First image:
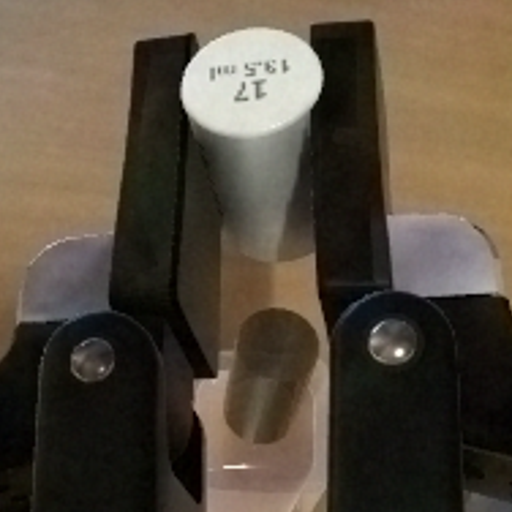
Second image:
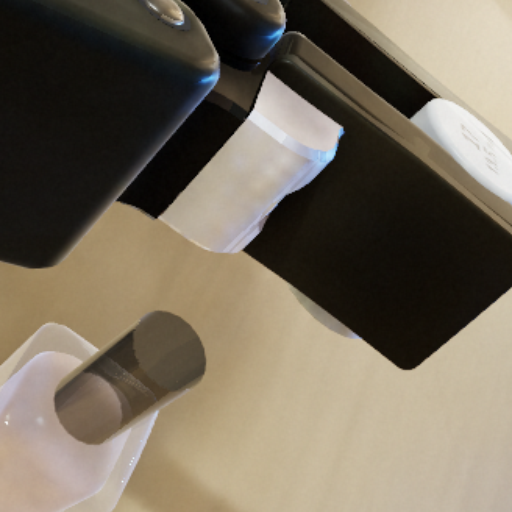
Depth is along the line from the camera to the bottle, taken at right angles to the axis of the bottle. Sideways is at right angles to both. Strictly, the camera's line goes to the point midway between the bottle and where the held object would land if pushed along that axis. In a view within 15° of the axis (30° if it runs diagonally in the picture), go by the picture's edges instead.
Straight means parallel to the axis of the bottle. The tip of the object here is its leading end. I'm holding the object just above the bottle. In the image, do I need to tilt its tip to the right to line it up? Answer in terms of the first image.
No
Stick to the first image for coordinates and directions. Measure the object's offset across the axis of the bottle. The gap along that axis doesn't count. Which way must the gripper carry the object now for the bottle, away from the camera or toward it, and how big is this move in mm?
Toward the camera, 5.9 mm.
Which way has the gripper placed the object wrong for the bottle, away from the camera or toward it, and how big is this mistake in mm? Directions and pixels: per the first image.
Away from the camera, 5.9 mm.
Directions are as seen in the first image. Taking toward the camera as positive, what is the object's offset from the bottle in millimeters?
-5.9 mm
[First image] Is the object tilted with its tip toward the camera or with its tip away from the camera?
It's tilted 5° with its tip away from the camera.
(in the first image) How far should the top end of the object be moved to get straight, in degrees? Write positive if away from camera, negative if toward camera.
+5°
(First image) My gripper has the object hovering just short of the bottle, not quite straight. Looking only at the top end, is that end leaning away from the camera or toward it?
Toward the camera.
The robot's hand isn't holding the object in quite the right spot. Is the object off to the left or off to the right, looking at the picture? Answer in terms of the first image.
It's off to the left.
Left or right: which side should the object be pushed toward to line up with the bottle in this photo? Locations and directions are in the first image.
right
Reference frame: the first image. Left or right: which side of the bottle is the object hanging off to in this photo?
left
